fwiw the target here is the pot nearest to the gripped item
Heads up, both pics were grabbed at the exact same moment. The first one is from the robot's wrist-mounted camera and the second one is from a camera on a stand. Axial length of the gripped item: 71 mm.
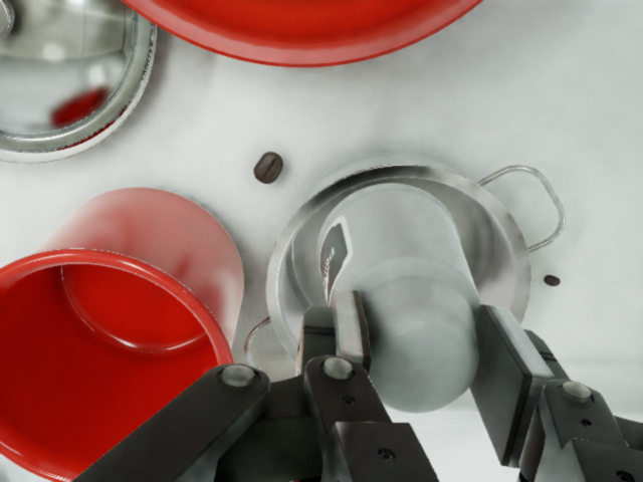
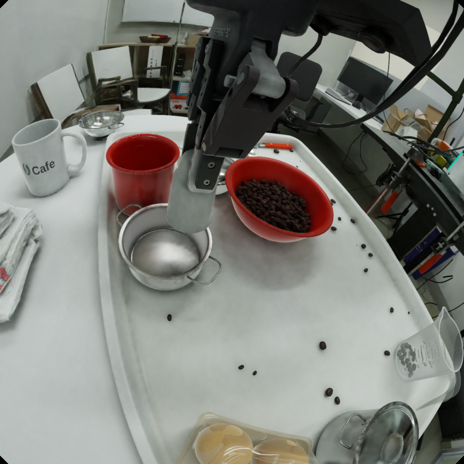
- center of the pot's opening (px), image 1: (398, 292)
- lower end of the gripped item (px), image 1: (387, 250)
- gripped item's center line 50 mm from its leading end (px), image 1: (408, 326)
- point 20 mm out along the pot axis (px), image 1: (404, 319)
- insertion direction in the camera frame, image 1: [-0.01, -0.39, 0.92]
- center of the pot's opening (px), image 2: (165, 236)
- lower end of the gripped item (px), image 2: (188, 215)
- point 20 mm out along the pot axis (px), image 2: (165, 224)
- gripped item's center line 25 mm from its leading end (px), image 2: (192, 197)
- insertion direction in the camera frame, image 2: [-0.24, 0.62, 0.74]
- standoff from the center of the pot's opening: 20 mm
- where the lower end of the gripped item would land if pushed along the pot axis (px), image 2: (187, 227)
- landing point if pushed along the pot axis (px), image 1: (382, 228)
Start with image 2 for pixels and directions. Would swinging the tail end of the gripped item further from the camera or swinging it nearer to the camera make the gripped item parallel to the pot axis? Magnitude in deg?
0 degrees
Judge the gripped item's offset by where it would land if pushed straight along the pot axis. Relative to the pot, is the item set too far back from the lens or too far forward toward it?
Too far back from the lens, 14 mm.
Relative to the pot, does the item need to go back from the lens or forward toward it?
Forward toward the lens, 14 mm.
